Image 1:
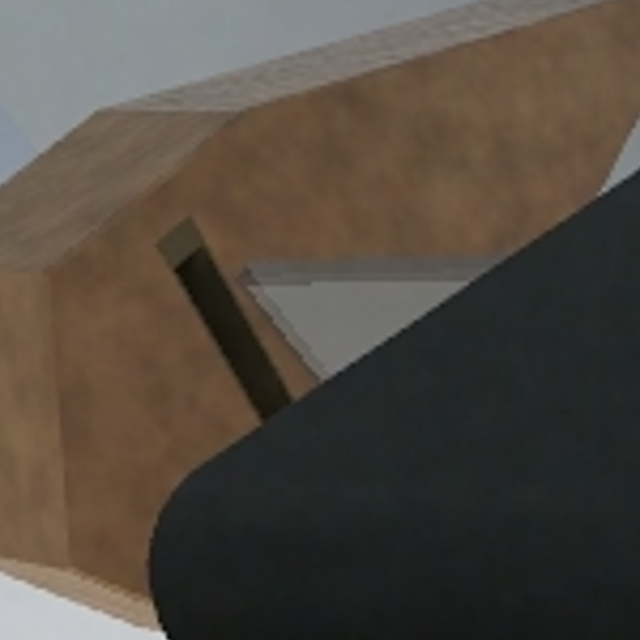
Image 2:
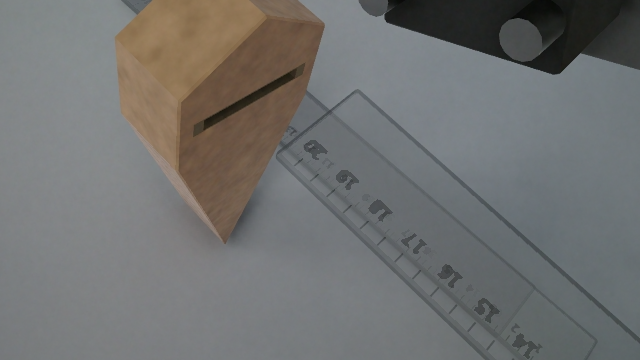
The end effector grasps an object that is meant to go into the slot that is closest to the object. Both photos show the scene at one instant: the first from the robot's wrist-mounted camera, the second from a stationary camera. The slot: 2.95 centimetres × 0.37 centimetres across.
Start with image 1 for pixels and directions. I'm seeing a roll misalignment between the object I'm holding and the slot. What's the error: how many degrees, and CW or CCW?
8° CCW
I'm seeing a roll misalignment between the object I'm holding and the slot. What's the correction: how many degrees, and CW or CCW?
8° CW
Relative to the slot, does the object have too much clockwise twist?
No.
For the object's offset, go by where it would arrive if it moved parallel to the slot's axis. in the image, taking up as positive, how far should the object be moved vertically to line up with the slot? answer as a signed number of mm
-0.7 mm
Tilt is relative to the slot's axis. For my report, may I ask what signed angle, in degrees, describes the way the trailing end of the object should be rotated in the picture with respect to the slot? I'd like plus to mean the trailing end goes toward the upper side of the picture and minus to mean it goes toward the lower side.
-4°
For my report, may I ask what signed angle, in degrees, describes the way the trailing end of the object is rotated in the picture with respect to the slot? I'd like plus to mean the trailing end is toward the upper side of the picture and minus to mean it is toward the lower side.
+4°
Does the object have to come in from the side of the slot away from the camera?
No
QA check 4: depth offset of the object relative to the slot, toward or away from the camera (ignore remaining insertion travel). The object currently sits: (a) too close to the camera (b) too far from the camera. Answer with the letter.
a
